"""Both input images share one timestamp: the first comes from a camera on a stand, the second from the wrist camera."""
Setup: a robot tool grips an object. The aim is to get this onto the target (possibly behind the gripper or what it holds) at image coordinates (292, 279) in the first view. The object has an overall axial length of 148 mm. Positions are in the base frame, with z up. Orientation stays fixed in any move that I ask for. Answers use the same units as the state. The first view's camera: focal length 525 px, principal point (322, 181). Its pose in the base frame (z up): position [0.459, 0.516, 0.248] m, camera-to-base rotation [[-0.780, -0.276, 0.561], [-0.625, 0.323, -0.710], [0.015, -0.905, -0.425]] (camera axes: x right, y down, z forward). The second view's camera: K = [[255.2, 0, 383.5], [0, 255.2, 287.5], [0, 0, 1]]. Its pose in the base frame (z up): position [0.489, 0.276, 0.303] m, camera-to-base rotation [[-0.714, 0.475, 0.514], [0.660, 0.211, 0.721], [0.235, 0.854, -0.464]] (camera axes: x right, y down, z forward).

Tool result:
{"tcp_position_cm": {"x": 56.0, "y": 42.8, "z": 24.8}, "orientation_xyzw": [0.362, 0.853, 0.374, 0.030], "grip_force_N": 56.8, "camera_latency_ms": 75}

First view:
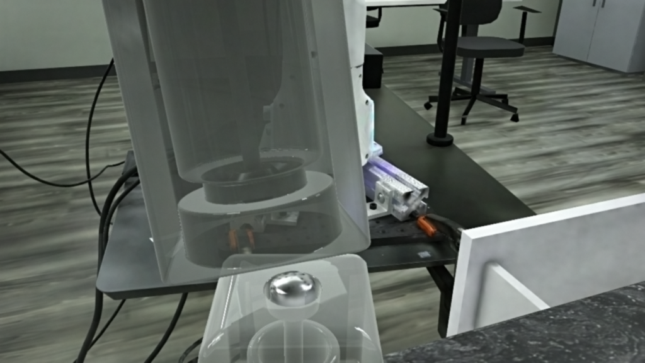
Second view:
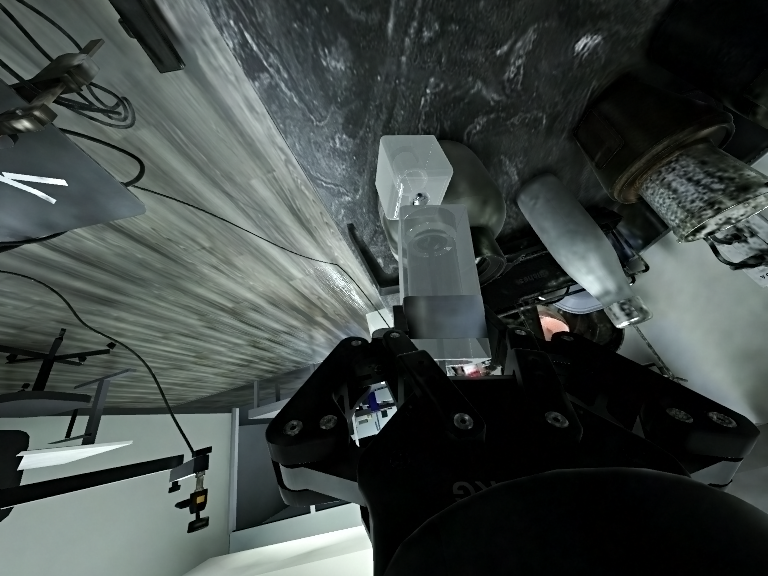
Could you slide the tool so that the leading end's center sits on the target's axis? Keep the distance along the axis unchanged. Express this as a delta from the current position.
{"x": -0.4, "y": -0.7, "z": 0.0}
